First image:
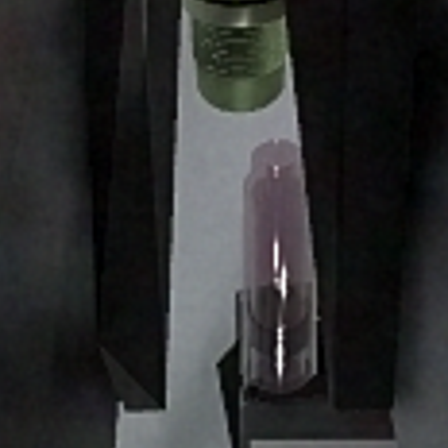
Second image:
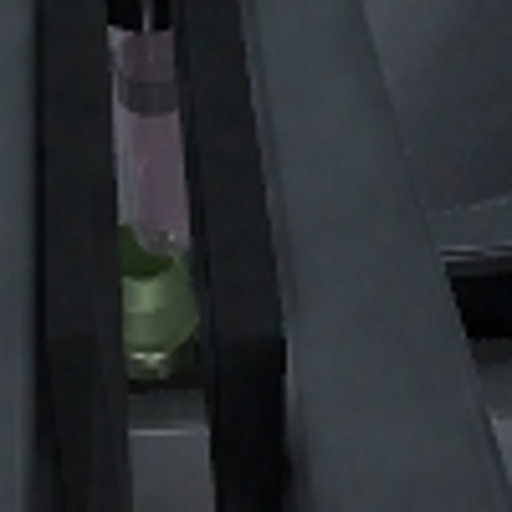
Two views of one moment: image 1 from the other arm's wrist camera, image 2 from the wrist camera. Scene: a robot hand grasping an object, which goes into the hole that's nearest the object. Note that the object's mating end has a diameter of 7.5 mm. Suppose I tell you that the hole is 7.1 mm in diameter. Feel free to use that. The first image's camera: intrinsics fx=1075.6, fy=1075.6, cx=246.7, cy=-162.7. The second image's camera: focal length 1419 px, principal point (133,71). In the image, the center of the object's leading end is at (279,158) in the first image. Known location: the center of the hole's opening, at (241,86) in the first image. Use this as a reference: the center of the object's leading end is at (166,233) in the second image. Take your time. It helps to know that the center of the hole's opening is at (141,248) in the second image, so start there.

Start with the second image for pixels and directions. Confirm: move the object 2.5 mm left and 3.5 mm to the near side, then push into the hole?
No. That move goes the wrong way. Move the object 2.5 mm left and 3.5 mm to the far side. Then slide it straight in.
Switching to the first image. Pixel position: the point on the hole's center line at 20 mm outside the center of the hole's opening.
(244,245)
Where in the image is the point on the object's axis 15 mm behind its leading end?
(279,274)
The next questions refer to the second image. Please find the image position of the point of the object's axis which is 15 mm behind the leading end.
(157,124)
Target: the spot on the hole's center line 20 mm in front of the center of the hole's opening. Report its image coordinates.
(128,110)
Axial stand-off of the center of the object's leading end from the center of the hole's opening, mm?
6.7 mm
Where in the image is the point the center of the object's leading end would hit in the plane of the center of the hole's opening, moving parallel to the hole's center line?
(169,276)
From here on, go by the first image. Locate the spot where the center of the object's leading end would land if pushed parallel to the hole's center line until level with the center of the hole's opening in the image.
(279,101)
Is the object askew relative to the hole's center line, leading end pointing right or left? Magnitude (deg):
0 degrees
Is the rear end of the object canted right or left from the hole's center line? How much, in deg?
0 degrees
